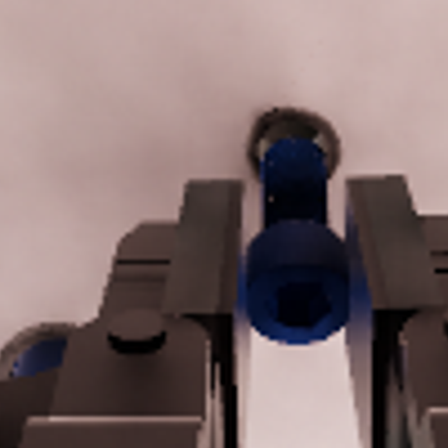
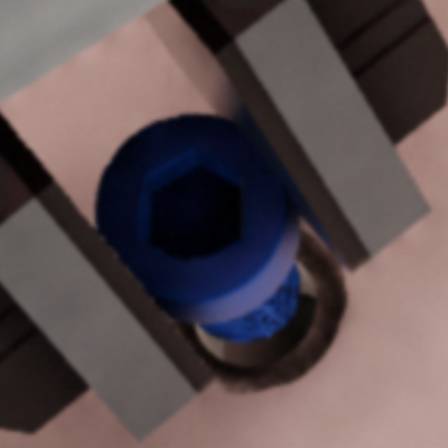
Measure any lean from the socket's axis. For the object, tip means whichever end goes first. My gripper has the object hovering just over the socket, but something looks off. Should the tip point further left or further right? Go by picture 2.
Further right.
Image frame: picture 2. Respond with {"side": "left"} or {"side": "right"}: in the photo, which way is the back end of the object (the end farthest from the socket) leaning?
{"side": "right"}
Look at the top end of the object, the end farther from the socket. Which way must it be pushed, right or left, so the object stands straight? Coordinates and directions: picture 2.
Left
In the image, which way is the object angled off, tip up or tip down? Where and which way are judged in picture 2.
Tip up
